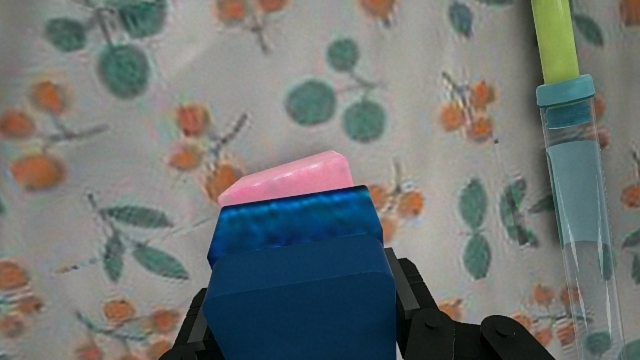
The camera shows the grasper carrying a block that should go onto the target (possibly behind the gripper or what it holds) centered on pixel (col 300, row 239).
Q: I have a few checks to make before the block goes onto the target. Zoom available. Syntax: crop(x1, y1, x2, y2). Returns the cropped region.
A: crop(120, 30, 450, 360)
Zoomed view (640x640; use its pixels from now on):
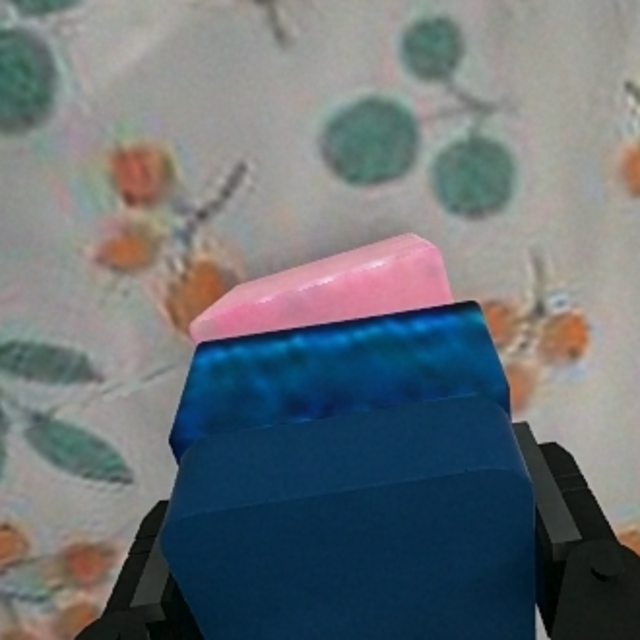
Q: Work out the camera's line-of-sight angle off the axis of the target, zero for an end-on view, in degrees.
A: 19 degrees
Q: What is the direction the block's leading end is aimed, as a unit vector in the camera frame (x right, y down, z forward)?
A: [-0.08, -0.50, 0.86]
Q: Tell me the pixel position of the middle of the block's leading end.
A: (358, 422)
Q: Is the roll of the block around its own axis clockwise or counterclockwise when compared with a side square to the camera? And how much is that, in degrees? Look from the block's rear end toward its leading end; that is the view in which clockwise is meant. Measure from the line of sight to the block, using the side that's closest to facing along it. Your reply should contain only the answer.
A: Counterclockwise, 6 degrees
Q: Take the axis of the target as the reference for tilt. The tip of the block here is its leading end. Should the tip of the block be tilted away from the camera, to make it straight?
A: Yes
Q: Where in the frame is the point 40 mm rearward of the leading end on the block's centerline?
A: (367, 563)
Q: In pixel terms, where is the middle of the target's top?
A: (350, 405)
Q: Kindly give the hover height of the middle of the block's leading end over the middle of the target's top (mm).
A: 15.1 mm
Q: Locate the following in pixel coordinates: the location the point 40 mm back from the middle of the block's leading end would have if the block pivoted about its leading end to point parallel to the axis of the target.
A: (362, 500)
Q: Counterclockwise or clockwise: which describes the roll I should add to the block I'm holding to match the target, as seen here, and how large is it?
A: Counterclockwise, 8°.
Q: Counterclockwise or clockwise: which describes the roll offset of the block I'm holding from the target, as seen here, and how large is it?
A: Clockwise, 8°.
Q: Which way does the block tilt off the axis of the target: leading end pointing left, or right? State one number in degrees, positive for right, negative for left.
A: -1
